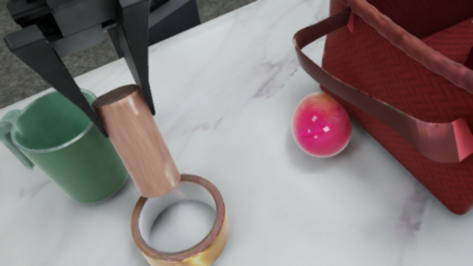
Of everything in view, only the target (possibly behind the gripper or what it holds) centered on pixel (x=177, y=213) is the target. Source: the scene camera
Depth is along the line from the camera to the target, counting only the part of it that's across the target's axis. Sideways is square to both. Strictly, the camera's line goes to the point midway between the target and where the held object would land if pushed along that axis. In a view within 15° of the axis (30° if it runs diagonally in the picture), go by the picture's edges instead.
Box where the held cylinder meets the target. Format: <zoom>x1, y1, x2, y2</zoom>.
<zoom>30, 26, 270, 266</zoom>
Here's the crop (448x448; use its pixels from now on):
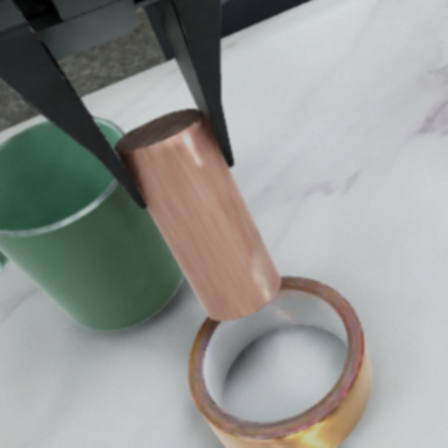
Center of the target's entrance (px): (275, 350)
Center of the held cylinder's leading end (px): (243, 294)
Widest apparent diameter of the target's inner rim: 152 px
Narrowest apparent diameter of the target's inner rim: 125 px
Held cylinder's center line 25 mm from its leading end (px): (225, 257)
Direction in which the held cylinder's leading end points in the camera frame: [0.28, 0.84, 0.46]
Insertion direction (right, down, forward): [0.10, 0.66, 0.75]
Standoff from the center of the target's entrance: 15.6 mm
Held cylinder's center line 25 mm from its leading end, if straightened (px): (230, 267)
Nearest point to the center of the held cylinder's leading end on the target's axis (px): (268, 336)
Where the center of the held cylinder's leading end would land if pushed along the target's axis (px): (251, 310)
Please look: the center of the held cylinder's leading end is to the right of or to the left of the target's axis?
Left
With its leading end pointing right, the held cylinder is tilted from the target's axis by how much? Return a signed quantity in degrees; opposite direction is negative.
1
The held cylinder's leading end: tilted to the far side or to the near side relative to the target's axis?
Near side
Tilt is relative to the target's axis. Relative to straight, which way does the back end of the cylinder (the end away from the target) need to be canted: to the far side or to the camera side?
Camera side
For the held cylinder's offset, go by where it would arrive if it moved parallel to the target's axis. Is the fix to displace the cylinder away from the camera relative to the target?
No
